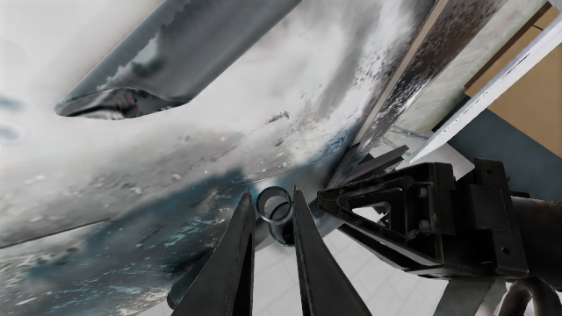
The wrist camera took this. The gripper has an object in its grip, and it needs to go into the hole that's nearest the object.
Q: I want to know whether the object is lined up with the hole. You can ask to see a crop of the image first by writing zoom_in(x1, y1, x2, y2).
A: zoom_in(220, 160, 340, 280)
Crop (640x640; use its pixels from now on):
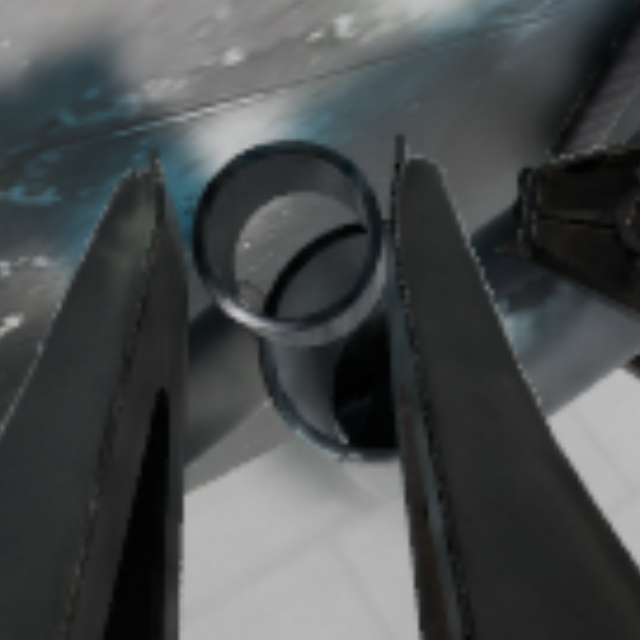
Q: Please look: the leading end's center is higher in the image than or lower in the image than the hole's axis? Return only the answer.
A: higher
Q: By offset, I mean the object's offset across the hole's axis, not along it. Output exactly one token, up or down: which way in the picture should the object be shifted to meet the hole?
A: down
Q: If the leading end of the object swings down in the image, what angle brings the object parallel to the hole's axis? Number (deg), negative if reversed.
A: +7
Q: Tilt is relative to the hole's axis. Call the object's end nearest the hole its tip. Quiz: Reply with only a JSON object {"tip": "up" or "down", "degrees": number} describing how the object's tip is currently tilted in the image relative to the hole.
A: {"tip": "up", "degrees": 7}
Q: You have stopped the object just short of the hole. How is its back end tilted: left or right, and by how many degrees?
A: Right, 4°
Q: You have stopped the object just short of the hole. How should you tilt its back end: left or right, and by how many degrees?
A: Left, 4°
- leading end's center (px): (304, 262)
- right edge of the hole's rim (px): (485, 334)
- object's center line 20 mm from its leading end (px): (289, 238)
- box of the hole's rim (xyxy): [272, 233, 484, 448]
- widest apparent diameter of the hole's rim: 215 px
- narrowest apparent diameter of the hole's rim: 210 px
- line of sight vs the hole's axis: 12°
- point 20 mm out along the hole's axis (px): (358, 297)
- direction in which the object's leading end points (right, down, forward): [0.06, 0.33, 0.94]
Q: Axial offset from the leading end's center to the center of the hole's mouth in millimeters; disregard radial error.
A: Unclear when looking along the axis: about 0 to 8 mm. A side view would help.
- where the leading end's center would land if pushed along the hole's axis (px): (306, 266)
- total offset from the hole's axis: 11.8 mm
